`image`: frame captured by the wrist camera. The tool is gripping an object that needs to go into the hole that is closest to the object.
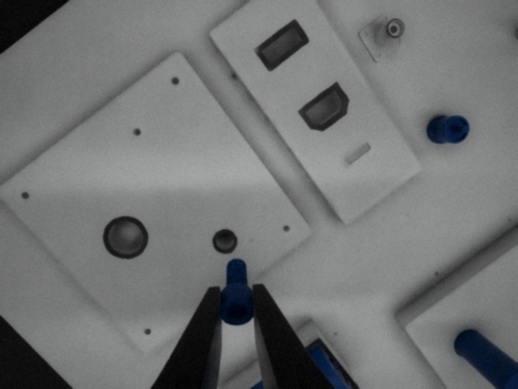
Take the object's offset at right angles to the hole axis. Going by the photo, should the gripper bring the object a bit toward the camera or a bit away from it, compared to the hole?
A bit toward the camera, 1.6 mm.
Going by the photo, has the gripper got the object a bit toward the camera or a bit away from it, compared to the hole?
A bit away from the camera, 1.6 mm.
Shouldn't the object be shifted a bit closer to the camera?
Yes
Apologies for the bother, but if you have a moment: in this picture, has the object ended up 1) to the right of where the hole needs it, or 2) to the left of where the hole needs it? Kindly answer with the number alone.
1
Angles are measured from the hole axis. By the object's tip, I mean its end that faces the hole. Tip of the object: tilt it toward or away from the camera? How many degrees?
Away, 13°
